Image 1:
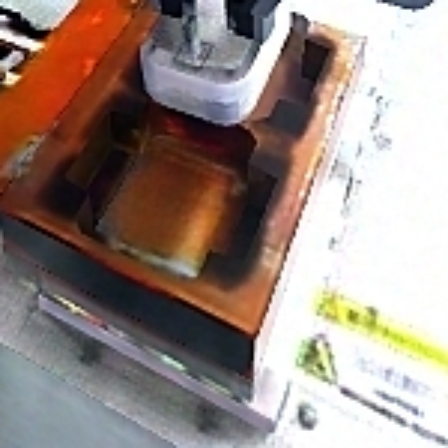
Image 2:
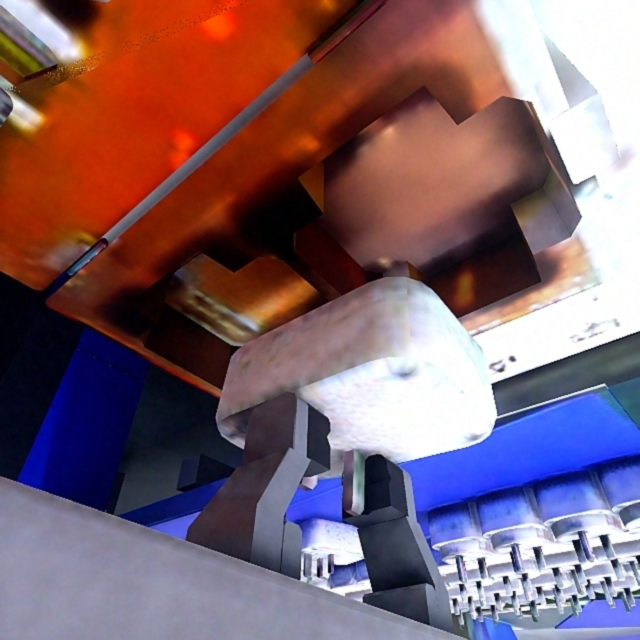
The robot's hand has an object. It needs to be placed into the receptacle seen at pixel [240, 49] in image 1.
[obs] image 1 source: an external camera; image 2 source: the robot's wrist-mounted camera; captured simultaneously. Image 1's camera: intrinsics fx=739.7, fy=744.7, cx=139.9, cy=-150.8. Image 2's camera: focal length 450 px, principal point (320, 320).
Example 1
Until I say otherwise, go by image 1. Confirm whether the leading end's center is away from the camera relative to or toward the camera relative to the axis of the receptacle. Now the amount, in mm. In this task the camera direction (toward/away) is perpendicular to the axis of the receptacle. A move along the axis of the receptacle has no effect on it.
toward, 37 mm
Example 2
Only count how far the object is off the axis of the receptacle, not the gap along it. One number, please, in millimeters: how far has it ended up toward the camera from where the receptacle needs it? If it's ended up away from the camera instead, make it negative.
+37 mm
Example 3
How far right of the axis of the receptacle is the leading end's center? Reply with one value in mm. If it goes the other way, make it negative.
-11
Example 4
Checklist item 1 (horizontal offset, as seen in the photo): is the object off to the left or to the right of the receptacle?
Left
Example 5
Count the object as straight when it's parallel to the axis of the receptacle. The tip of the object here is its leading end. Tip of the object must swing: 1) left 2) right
1
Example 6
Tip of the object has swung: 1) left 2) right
2
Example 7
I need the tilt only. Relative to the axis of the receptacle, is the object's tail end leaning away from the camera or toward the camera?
toward
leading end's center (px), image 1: (220, 57)
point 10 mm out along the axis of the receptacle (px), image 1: (240, 36)
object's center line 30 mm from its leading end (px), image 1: (216, 14)
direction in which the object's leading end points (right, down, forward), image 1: [0.11, 0.84, 0.53]
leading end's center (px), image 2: (351, 354)
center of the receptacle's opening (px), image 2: (433, 235)
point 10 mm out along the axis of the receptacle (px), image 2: (438, 254)
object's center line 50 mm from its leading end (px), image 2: (346, 501)
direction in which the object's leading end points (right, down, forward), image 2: [0.08, -0.75, 0.65]
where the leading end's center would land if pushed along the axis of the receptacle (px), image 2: (348, 289)
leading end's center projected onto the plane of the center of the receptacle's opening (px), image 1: (219, 100)
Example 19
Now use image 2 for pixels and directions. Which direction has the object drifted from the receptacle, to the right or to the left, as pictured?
It has drifted to the left.
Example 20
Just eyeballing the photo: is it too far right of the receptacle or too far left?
It's too far left.
